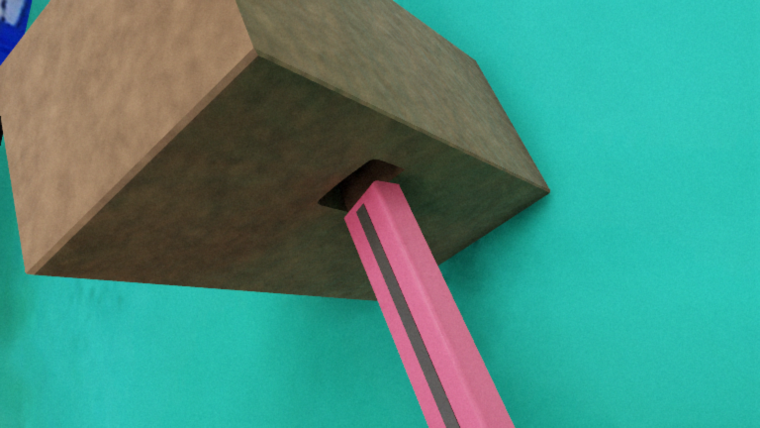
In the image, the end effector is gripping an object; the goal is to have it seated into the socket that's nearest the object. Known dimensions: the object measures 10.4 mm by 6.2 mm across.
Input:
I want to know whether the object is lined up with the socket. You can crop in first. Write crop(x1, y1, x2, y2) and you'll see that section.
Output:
crop(250, 110, 520, 380)
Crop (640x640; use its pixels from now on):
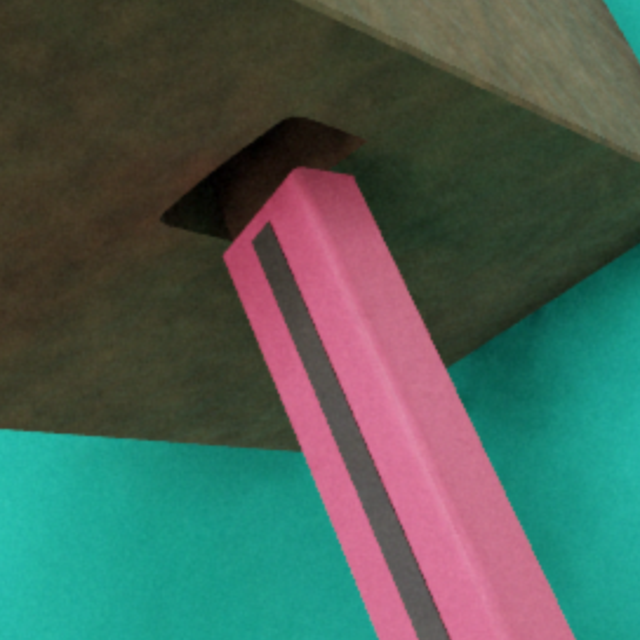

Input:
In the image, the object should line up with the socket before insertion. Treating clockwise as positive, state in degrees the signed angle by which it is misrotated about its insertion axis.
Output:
-14°

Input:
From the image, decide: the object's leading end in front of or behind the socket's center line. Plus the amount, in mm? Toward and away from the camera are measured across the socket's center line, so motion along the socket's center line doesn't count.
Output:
behind, 2 mm

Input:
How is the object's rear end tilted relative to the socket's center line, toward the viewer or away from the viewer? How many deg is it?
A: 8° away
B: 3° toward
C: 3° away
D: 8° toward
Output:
D

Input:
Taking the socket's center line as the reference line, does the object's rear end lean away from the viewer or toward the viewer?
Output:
toward

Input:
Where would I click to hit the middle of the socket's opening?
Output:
(260, 180)

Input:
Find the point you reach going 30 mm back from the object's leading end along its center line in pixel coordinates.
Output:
(438, 565)

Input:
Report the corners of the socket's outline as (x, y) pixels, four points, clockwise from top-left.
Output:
(149, 221), (289, 111), (368, 140), (233, 241)

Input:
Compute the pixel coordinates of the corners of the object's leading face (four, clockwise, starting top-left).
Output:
(290, 165), (352, 175), (278, 262), (217, 254)

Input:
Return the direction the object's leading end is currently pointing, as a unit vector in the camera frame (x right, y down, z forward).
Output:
[-0.34, -0.77, 0.54]

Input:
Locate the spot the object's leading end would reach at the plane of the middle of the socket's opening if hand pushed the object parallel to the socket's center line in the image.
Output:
(271, 185)
